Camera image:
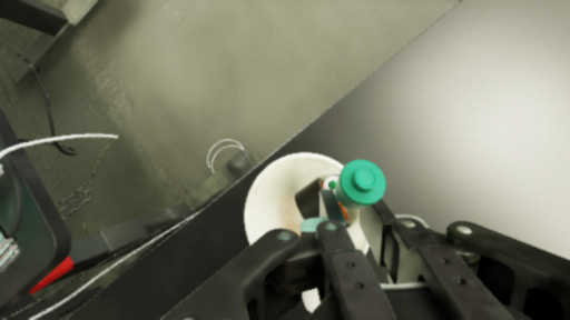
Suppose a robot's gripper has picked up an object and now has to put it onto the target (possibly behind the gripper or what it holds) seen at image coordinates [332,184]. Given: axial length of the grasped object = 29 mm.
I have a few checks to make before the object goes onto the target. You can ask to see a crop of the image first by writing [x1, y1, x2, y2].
[310, 130, 430, 250]
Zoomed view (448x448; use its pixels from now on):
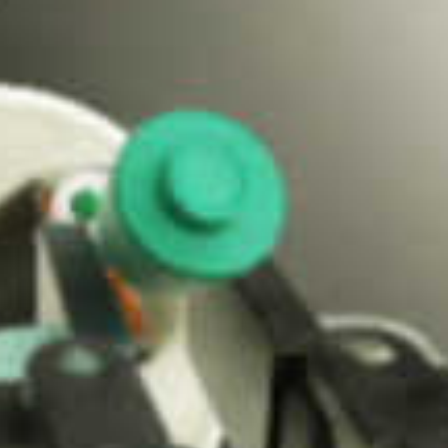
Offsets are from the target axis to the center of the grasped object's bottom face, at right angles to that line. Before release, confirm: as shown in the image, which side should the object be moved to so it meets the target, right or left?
Left
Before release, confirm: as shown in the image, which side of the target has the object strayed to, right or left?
Right
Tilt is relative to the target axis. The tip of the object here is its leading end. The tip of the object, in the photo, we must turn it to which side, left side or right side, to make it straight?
right
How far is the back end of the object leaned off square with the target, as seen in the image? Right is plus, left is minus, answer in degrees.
16°
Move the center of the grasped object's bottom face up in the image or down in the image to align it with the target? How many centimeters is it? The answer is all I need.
0.2 cm up
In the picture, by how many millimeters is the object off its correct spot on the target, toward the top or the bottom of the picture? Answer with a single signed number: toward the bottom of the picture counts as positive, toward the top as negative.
+2 mm
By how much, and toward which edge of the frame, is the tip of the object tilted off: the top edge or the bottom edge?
18° toward the bottom edge
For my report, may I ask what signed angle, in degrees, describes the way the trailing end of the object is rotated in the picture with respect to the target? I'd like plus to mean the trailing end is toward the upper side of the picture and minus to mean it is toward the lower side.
+18°
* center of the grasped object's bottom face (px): (158, 234)
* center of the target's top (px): (84, 204)
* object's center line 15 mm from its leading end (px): (183, 204)
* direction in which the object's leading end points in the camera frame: [0.00, 0.32, 0.95]
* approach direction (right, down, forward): [0.29, 0.02, 0.96]
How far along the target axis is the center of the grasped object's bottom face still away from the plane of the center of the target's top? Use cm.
Hard to tell when looking along the axis: roughly 2.3 to 4.3 cm. A side view would help.
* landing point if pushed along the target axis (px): (176, 219)
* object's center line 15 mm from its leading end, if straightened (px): (145, 244)
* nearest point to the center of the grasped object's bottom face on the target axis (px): (50, 216)
